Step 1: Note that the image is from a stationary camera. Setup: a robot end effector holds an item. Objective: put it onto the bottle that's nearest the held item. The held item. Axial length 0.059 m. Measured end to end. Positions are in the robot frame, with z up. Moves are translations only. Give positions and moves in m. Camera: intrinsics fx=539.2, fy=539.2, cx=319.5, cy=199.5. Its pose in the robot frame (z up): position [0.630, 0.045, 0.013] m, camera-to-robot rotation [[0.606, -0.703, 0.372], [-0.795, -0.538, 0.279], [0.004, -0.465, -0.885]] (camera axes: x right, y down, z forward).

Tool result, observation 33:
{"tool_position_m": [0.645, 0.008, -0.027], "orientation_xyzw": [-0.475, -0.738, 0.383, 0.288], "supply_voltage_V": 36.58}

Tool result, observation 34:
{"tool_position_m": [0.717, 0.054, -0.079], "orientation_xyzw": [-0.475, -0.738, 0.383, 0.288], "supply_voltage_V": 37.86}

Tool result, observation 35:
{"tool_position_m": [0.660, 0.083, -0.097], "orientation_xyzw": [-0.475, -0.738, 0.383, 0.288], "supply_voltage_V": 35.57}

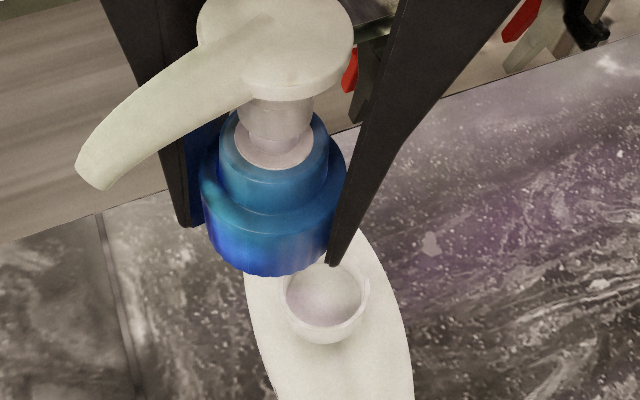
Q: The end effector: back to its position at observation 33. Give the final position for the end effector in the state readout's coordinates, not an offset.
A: [0.645, 0.008, -0.027]
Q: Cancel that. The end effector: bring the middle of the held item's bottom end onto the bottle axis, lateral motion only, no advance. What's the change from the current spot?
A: [0.003, -0.013, 0.000]
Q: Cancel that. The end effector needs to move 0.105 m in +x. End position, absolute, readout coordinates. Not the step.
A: [0.765, 0.083, -0.097]
